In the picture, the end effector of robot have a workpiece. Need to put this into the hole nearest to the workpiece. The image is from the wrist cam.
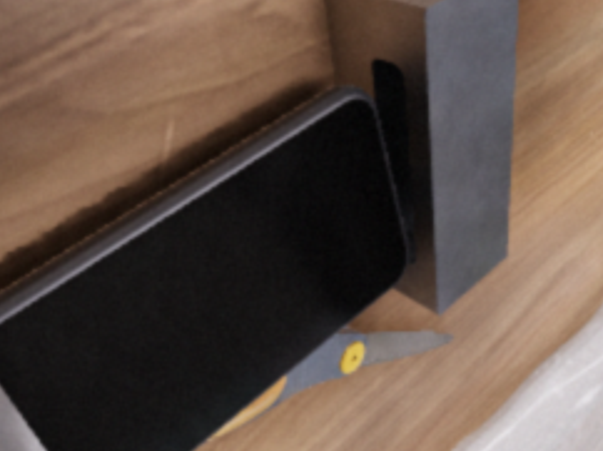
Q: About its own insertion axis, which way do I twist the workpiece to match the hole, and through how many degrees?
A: Clockwise, through 9 degrees.
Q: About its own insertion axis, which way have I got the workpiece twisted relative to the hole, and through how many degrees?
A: Counterclockwise, through 9 degrees.
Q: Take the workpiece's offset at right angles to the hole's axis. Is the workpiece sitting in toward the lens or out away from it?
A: out
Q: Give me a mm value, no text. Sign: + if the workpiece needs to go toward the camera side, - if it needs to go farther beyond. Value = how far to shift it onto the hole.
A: 3
